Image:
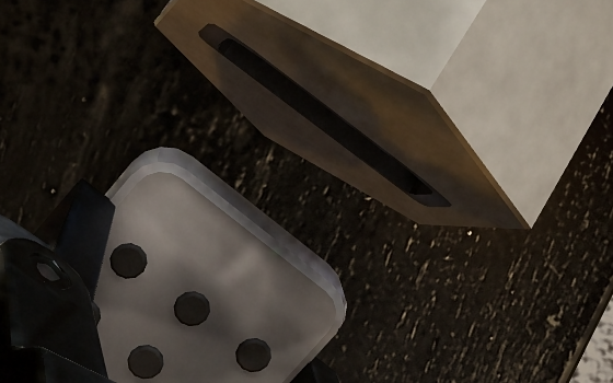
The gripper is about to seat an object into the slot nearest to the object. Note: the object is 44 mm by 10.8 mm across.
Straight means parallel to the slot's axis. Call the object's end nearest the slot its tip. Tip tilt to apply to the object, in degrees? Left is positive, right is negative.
+7°
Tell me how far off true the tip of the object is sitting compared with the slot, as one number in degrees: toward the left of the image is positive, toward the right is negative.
-7°
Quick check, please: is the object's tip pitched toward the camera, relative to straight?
Yes
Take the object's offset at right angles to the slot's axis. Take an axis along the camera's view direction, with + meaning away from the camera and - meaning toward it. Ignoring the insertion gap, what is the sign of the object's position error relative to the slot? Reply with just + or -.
-
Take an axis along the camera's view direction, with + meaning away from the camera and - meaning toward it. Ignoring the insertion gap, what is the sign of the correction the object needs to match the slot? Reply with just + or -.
+
